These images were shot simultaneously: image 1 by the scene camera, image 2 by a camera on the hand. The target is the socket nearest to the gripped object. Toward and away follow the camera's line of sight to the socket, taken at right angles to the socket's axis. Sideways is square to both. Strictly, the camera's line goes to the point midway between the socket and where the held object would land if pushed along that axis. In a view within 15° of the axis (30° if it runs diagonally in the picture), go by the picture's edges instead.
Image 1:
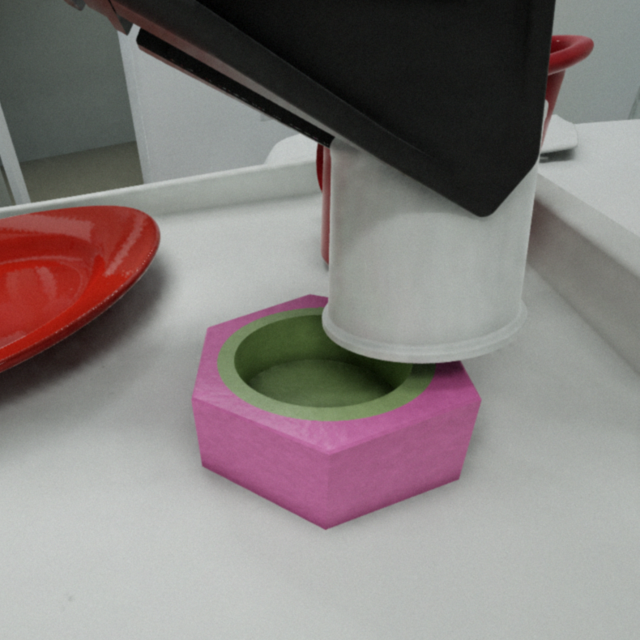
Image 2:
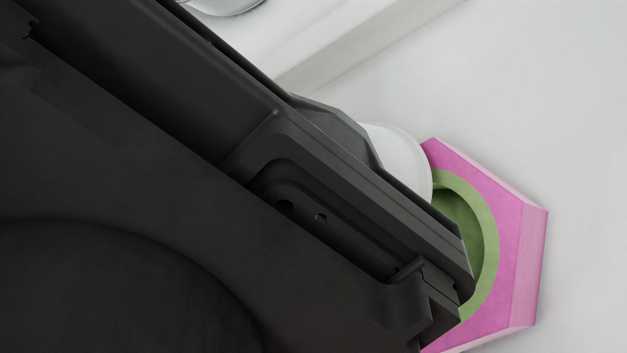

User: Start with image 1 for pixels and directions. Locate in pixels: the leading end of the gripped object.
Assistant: (414, 318)

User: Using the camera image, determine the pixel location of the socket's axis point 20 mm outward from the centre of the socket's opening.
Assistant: (319, 292)

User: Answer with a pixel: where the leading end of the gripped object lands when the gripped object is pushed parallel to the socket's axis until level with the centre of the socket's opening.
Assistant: (410, 342)

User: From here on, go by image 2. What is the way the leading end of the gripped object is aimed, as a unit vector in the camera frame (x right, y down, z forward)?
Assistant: [0.57, 0.08, 0.82]

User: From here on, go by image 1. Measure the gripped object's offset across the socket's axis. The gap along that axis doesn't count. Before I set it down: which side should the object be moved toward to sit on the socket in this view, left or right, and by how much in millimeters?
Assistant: Left, 23.1 millimeters

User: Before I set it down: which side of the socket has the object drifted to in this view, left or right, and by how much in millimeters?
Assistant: Right, 23.1 millimeters

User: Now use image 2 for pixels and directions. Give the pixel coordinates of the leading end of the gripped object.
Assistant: (372, 188)

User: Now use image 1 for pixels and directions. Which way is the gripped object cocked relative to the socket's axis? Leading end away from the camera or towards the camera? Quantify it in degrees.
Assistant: 1 deg towards

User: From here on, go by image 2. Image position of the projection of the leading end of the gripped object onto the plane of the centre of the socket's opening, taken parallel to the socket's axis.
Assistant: (383, 191)

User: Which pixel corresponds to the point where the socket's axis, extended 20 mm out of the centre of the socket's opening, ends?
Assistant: (390, 245)

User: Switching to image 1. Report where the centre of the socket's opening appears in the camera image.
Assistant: (317, 355)

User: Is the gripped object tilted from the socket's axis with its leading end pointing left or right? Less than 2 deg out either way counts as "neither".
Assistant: right

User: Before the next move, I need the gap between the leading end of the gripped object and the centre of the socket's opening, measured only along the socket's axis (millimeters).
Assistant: 8.0

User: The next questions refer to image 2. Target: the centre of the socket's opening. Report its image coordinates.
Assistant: (417, 249)

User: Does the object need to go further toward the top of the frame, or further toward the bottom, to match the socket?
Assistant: Further toward the bottom

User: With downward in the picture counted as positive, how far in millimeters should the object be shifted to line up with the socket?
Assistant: +17.2 mm
